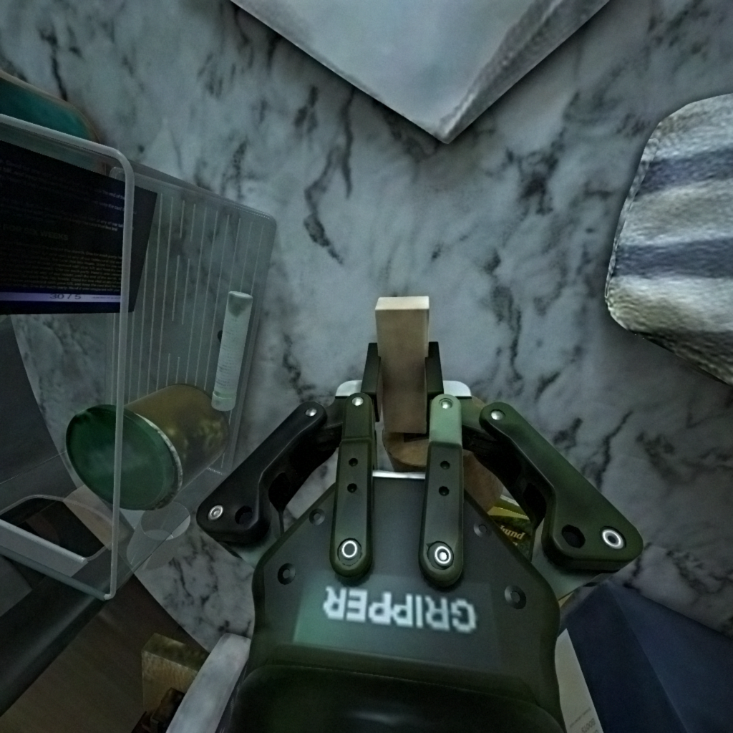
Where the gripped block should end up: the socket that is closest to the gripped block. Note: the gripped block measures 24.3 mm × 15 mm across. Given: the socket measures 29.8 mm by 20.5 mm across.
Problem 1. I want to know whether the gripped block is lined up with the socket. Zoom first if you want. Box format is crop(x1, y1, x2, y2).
crop(300, 260, 500, 460)
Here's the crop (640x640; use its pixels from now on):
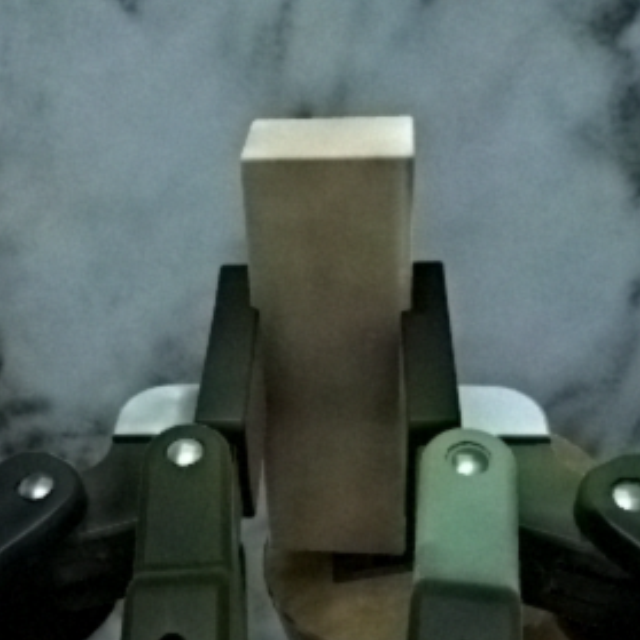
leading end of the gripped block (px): (338, 524)
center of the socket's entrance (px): (429, 521)
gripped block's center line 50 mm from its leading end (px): (332, 294)
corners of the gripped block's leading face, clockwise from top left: (277, 495), (404, 499), (405, 557), (269, 550)
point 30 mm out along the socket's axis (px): (389, 391)
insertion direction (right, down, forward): [0.33, 0.84, 0.44]
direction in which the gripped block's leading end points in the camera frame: [0.08, 0.84, 0.54]
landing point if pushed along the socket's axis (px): (346, 547)
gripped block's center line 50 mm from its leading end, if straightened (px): (255, 295)
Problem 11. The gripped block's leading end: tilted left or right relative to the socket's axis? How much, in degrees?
left, 13.8 degrees
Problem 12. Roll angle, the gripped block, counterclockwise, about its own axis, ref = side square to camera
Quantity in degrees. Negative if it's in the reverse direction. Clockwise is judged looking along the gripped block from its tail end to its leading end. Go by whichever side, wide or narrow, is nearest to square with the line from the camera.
-3.8
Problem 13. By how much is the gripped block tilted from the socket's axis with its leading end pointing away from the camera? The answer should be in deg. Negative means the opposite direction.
6.2
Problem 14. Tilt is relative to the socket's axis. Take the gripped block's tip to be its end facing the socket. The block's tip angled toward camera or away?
away
